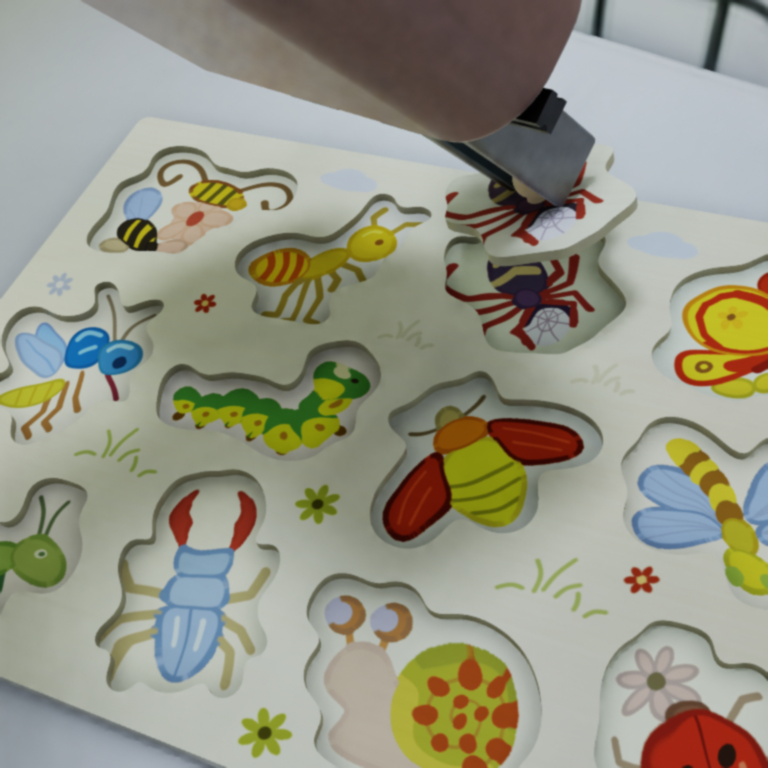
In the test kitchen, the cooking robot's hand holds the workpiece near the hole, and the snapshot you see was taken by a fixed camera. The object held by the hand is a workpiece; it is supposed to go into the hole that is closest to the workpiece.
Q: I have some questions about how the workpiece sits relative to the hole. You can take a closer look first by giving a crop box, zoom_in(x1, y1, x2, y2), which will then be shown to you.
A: zoom_in(340, 70, 710, 440)
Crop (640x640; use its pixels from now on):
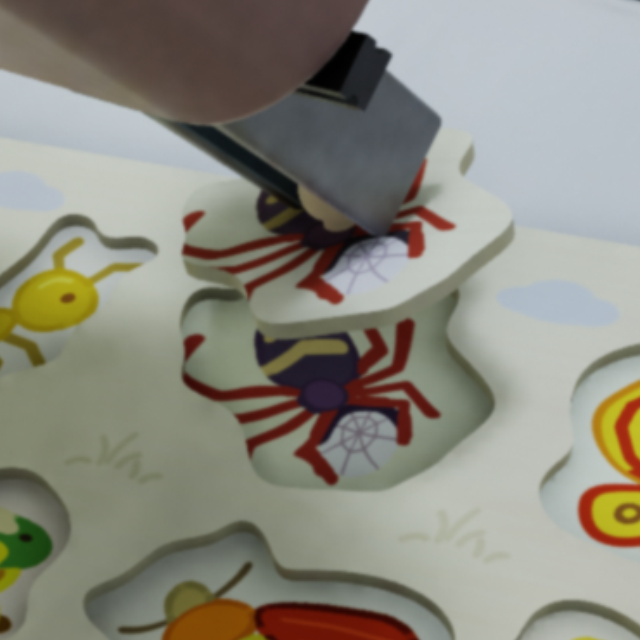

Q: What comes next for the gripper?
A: Swing the workpiece's upper end 12° right and 11° toward the camera, pivoting on its bottom. Shift the workpiece 1.0 mm left and 4.7 mm toward the camera. Then guide it straight in.
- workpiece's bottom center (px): [337, 231]
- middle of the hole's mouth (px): [331, 361]
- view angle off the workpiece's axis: 59°
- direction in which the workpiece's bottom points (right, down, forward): [0.29, 0.72, 0.63]
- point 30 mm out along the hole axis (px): [331, 248]
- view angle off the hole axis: 43°
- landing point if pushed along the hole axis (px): [336, 343]
